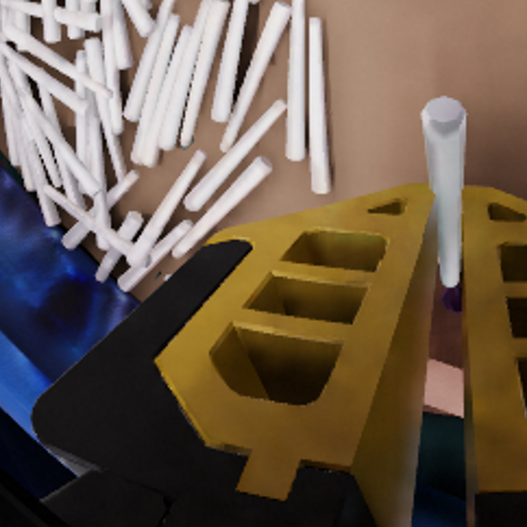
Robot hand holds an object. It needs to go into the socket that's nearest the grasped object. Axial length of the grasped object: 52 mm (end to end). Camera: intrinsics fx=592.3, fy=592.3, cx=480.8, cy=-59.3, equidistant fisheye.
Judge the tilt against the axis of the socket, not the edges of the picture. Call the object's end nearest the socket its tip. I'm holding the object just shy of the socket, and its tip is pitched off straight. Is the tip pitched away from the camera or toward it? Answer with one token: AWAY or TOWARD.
AWAY
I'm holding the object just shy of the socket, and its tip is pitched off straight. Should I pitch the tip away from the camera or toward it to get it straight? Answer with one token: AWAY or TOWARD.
TOWARD
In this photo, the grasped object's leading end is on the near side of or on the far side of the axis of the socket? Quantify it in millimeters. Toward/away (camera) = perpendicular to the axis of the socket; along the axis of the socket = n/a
near side, 0.2 mm
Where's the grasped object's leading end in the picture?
(450, 281)
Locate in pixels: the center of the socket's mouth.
(457, 298)
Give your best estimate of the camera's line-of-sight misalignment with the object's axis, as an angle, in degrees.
26°
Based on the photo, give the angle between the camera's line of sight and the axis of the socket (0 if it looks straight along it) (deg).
25°
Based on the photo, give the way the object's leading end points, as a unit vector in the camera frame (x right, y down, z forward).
[-0.02, 0.85, 0.52]
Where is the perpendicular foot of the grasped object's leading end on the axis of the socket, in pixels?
(452, 279)
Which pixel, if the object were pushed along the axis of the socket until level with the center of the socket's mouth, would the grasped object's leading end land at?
(455, 300)
